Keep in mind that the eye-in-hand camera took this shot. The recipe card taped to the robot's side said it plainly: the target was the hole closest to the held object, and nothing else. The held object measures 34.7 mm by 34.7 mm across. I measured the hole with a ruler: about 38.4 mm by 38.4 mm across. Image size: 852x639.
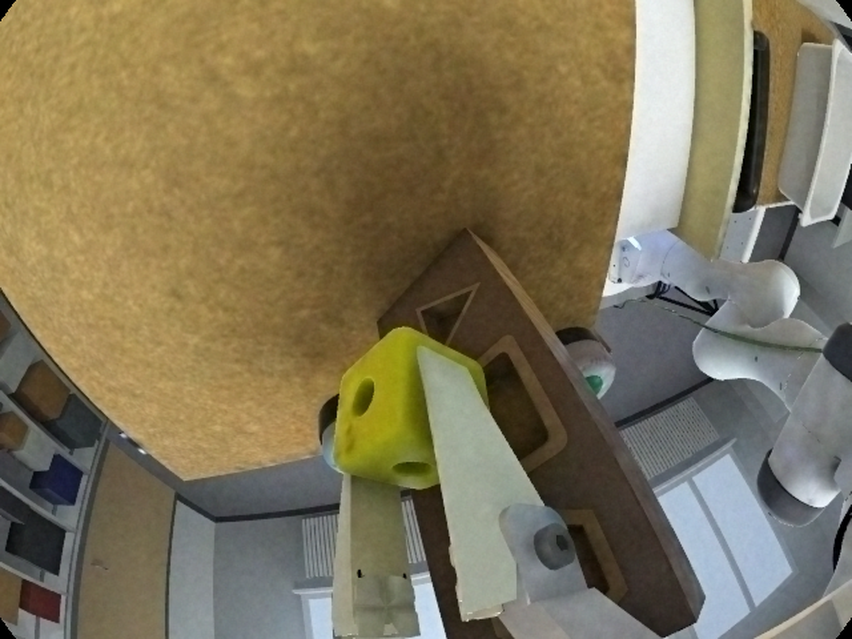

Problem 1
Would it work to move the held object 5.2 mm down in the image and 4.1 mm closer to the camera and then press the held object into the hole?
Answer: No. That move goes the wrong way. Swing the held object's rear end 5° closer to the camera, pivoting on its leading end. Turn it 12° counterclockwise, as seen from its rear end. Shift the held object 5.2 mm up in the image and 4.1 mm closer to the camera. Then guide it straight in.
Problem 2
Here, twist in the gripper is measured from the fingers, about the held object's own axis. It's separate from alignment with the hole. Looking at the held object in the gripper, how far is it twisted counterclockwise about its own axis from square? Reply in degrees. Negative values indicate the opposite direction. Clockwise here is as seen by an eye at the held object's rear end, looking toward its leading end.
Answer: -11
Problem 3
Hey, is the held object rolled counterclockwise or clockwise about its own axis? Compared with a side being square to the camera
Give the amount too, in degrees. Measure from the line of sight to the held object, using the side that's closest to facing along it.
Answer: 34° counterclockwise
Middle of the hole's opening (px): [483, 423]
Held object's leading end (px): [453, 429]
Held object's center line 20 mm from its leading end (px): [404, 413]
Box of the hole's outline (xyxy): [432, 348, 551, 499]
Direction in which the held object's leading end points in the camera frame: [0.77, 0.42, 0.48]
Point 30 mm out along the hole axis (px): [417, 399]
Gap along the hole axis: 8.3 mm
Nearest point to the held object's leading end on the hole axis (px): [467, 417]
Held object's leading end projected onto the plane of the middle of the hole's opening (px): [469, 434]
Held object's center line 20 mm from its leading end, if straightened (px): [407, 414]
